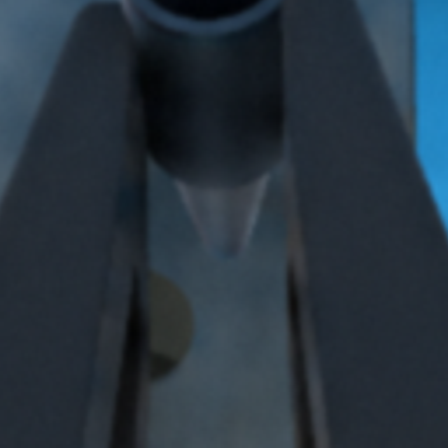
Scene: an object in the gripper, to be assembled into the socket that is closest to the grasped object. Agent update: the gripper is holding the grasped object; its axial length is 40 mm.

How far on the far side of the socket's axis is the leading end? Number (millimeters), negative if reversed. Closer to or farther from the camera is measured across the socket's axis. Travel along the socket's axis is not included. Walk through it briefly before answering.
Leading end at (226,243), socket at (126,326)
Gap along the axis ≈ 4.6 mm
Pushed straight in, it lands at (227,269)
Its miss has a component of 45.5 px away from the camera
Scale that way ≈ 12.82 px/mm
Offset = 45.5 / 12.82 = 3.5 mm
=> 3.5

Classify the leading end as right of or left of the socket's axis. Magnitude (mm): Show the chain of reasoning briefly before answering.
Leading end at (226,243), socket at (126,326)
Gap along the axis ≈ 4.6 mm
Pushed straight in, it lands at (227,269)
Its miss has a component of 106.7 px right
Scale that way ≈ 13.92 px/mm
Offset = 106.7 / 13.92 = 7.7 mm
=> Right, 7.7 mm

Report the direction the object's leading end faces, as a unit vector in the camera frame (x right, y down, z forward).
[0.01, 0.43, 0.90]

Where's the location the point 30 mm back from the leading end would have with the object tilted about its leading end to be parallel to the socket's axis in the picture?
(214,38)
